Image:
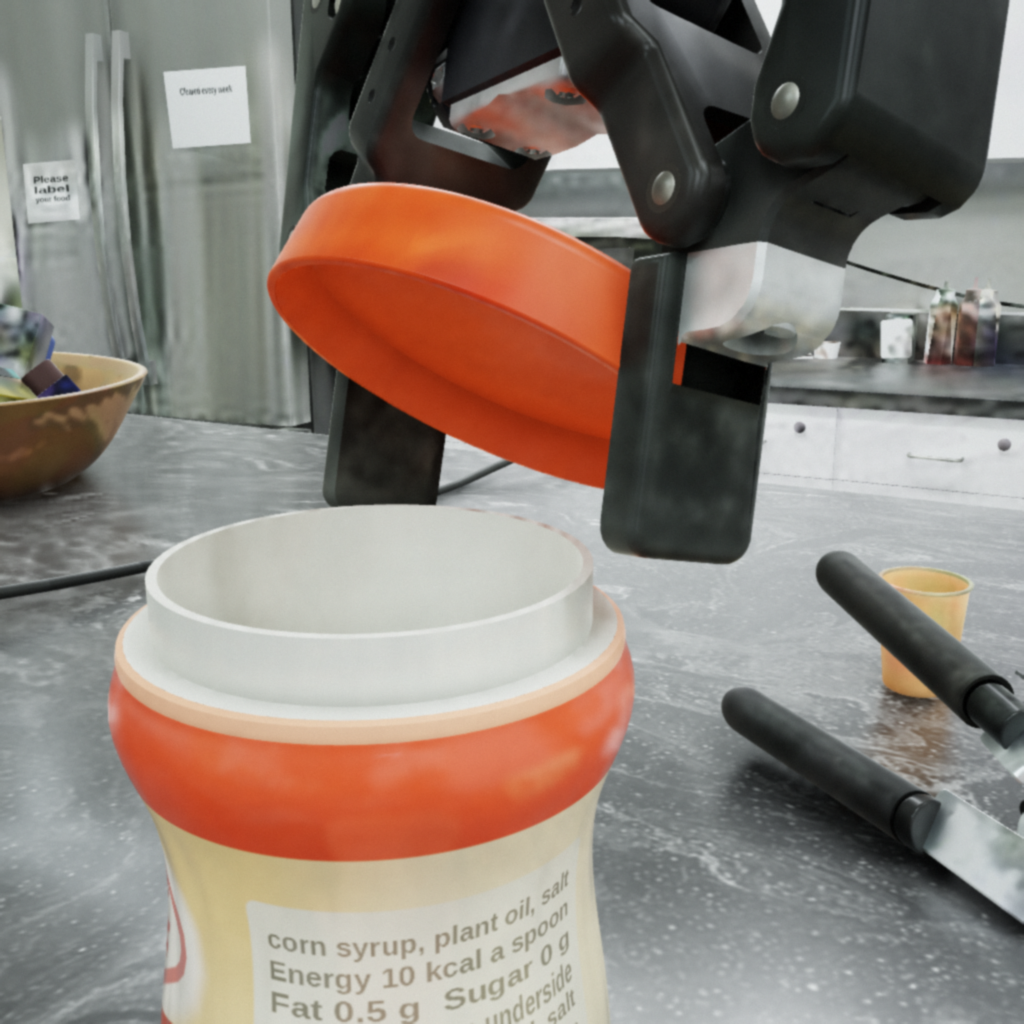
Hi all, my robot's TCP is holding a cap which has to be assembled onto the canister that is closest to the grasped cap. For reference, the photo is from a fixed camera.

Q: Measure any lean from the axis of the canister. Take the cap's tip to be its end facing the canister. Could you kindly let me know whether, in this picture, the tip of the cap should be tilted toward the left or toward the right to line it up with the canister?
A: The tip should be tilted toward the right.
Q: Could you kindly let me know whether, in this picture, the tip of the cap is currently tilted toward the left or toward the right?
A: The tip is tilted toward the left.
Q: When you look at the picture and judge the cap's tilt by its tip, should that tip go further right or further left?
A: The tip should go further right.
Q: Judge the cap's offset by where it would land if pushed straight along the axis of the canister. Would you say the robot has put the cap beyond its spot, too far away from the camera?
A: Yes
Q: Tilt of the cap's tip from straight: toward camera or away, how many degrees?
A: Toward, 25.0°
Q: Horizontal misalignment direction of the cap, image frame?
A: right
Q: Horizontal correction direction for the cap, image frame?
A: left
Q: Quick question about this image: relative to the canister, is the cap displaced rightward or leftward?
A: It's displaced rightward.
